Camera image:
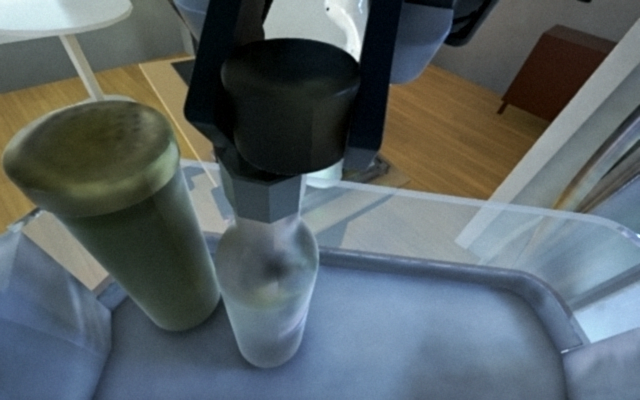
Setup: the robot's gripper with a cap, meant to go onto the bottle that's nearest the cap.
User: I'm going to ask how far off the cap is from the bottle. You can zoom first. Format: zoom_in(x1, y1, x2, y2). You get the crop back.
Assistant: zoom_in(150, 10, 390, 250)
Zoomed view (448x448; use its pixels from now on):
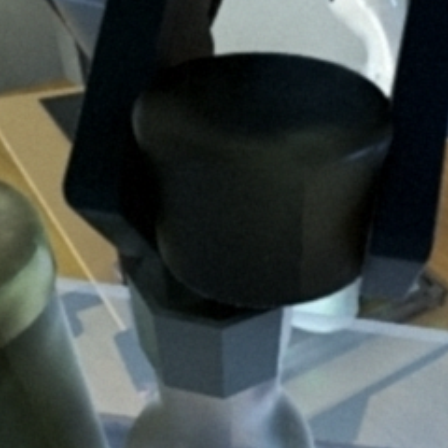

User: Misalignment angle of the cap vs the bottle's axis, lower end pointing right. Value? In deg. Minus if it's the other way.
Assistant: 3

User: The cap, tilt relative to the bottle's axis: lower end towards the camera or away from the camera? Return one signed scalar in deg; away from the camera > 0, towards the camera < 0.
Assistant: 0

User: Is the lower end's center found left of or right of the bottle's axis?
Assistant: right

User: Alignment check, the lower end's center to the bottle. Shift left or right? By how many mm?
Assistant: left, 8.0 mm

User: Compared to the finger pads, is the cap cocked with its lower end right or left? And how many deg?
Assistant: right, 1°
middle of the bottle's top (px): (214, 267)
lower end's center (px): (270, 237)
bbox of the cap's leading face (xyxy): [160, 179, 375, 312]
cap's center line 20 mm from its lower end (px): (269, 95)
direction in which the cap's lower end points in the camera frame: [-0.06, 0.66, 0.75]
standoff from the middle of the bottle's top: 6.5 mm
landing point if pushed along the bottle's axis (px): (267, 271)
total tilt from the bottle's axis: 3°
